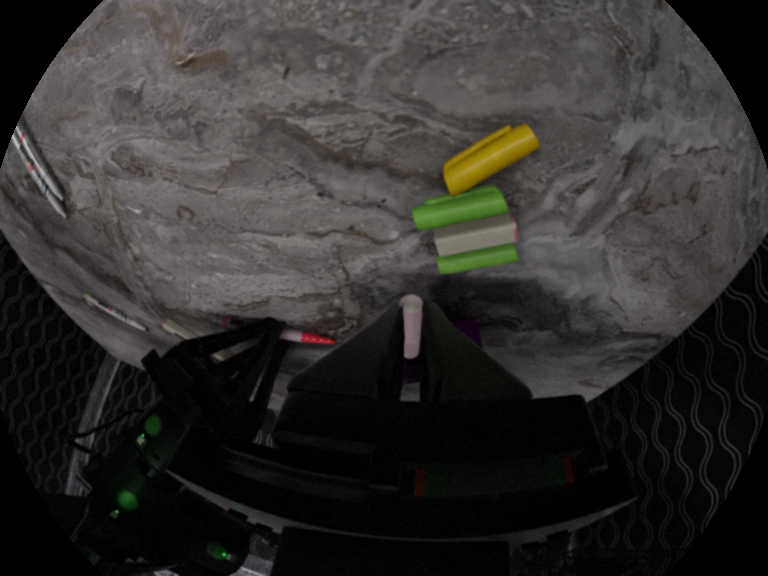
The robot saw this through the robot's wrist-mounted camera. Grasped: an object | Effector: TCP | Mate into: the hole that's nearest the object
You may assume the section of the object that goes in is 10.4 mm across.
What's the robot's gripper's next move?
Swing the object's rear end 18° down in the image, pivoting on its leading end. Shift the object 2 mm right and 2 mm down in the image. Then push it straight in.
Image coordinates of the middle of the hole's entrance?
(413, 357)
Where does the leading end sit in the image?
(409, 350)
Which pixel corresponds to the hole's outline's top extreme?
(413, 348)
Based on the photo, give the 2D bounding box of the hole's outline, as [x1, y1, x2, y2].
[404, 348, 423, 366]
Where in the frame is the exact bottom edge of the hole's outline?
(414, 366)
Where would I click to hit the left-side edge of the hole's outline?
(404, 357)
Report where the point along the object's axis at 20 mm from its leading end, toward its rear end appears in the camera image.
(410, 330)
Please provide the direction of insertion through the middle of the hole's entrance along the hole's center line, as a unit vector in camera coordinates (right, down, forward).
[0.08, 0.43, 0.90]
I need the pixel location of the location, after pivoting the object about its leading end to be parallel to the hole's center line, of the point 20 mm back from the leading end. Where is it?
(410, 341)
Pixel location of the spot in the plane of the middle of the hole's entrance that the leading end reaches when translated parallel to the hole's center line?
(409, 353)
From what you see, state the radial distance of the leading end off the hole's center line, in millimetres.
3
